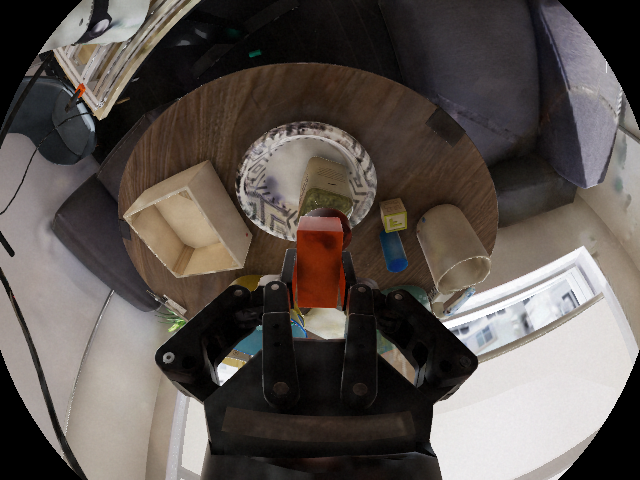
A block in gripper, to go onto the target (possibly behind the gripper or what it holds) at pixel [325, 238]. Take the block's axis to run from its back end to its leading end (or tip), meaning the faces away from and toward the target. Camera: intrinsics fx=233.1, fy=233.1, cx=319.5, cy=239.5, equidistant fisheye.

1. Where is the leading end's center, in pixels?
[318, 253]

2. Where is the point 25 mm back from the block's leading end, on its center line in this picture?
[318, 270]

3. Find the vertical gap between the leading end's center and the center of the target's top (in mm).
16.9 mm

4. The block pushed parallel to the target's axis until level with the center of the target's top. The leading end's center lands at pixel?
[318, 238]

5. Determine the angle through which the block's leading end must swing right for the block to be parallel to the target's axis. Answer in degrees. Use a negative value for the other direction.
0

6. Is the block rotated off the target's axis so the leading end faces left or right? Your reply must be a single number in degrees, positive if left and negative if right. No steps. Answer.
0

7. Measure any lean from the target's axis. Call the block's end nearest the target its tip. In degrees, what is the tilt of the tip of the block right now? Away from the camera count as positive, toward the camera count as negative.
+20°

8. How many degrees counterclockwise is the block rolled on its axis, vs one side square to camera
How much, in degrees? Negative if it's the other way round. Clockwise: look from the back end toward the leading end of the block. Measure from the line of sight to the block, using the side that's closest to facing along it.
-1
